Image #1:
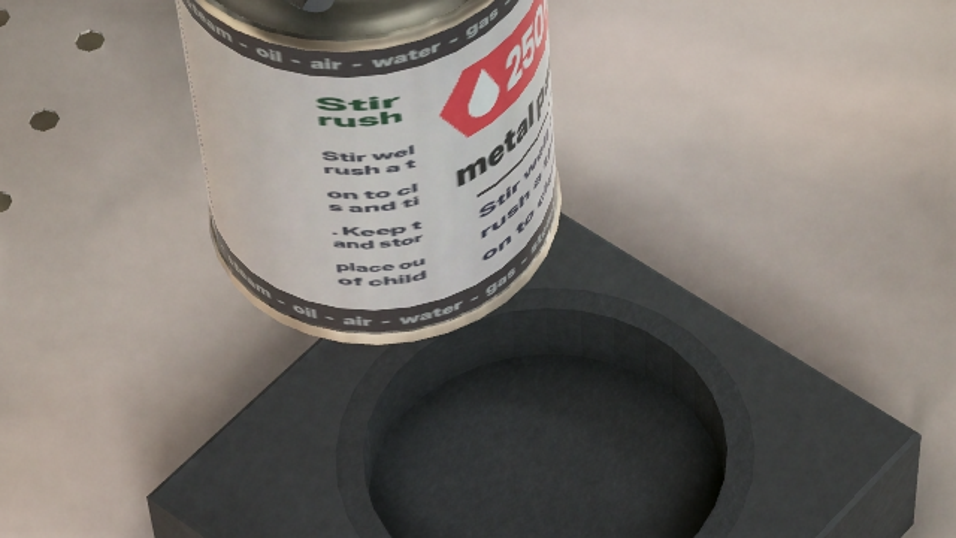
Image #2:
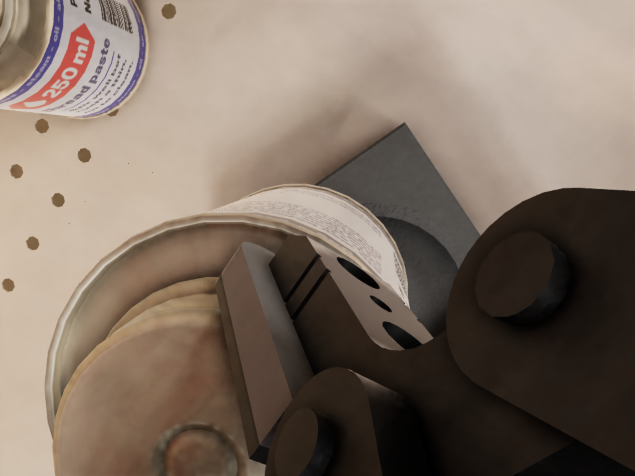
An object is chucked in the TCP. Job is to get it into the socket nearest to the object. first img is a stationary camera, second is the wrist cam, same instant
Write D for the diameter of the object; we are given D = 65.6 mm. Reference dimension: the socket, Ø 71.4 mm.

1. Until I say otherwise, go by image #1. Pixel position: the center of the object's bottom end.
(385, 206)
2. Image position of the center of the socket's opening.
(544, 450)
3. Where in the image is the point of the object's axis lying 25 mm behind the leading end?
(375, 117)
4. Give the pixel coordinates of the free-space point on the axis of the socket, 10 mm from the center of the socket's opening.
(543, 419)
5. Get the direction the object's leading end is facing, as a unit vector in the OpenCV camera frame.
[0.05, 0.64, 0.77]
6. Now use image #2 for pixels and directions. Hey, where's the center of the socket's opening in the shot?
(375, 303)
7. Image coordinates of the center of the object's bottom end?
(298, 292)
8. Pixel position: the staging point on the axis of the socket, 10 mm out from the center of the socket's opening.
(375, 310)
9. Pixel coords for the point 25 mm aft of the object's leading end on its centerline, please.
(284, 315)
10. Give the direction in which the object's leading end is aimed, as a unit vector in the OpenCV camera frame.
[0.11, -0.15, 0.98]
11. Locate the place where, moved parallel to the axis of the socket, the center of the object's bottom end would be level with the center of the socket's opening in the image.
(317, 255)
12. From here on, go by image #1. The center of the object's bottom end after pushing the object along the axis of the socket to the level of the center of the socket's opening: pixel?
(403, 402)
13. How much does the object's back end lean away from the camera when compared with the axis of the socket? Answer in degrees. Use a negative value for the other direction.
0
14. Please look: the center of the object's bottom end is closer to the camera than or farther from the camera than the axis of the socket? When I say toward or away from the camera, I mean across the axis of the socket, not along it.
farther
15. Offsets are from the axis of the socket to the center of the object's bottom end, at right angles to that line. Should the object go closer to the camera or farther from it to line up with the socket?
Closer
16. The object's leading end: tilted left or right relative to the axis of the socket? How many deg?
0°
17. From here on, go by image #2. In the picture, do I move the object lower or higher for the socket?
Move it lower in the picture.
